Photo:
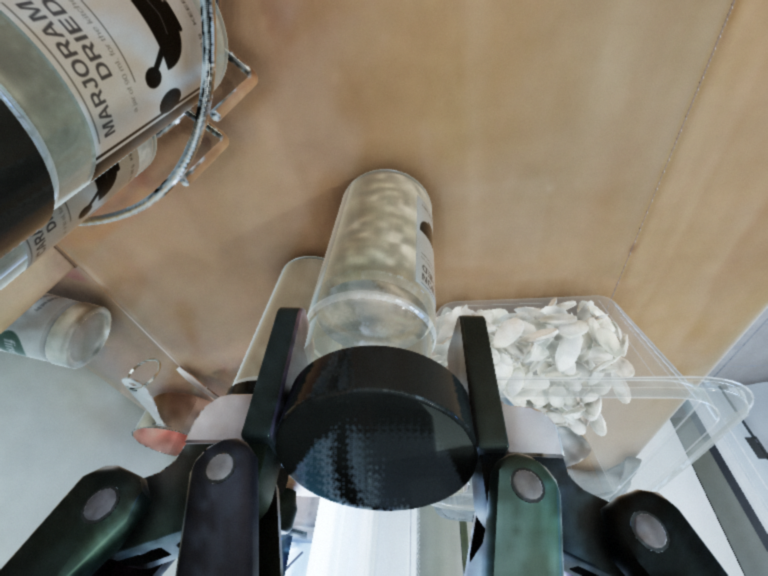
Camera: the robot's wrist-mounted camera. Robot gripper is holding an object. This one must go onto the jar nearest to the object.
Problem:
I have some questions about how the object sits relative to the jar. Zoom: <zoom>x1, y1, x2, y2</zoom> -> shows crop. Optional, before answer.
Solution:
<zoom>220, 130, 600, 510</zoom>
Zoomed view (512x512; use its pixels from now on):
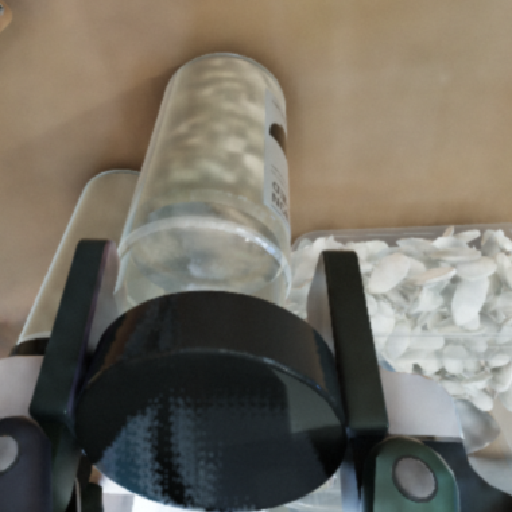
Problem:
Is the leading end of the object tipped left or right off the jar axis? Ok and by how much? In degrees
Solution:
0 degrees
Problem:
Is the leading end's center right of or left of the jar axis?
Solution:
right
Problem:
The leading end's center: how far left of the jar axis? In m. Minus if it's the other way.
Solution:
-0.0050
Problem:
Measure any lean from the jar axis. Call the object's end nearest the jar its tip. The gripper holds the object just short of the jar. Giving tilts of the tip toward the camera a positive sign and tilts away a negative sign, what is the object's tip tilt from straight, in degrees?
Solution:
-13°
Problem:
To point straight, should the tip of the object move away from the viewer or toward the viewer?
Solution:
toward
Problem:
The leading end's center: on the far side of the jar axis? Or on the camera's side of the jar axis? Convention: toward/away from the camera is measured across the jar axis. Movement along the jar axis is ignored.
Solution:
camera's side
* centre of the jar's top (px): (195, 327)
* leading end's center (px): (214, 381)
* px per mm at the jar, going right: 4.6
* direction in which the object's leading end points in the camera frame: [0.06, -0.53, 0.84]
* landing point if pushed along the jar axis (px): (221, 308)
